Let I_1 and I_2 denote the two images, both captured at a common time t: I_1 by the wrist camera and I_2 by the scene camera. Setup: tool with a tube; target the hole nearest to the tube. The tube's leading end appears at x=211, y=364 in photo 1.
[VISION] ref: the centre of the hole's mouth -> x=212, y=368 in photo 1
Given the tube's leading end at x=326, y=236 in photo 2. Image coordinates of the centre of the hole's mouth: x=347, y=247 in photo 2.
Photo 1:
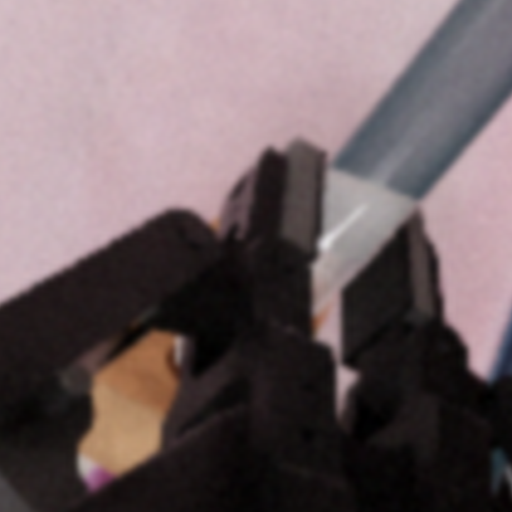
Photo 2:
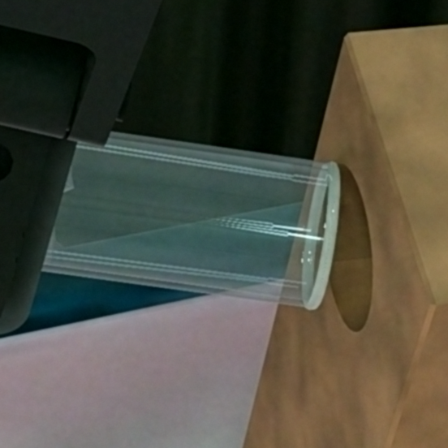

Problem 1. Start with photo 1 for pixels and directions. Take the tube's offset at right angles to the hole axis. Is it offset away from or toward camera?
Toward
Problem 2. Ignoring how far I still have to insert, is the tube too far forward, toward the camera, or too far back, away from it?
It's too far forward.
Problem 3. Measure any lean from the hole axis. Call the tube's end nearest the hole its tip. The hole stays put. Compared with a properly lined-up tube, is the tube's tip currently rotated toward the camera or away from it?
The tip is rotated 4° away from the camera.
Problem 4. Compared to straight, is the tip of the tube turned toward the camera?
No
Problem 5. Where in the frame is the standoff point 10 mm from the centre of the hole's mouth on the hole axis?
x=225, y=338
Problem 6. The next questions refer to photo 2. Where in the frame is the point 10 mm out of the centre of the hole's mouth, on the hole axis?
x=278, y=254
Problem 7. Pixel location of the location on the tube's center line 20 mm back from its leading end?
x=184, y=216
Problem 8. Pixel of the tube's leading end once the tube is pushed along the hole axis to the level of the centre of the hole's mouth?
x=351, y=233
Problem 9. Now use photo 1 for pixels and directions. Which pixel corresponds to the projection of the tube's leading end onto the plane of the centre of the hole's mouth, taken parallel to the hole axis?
x=206, y=374
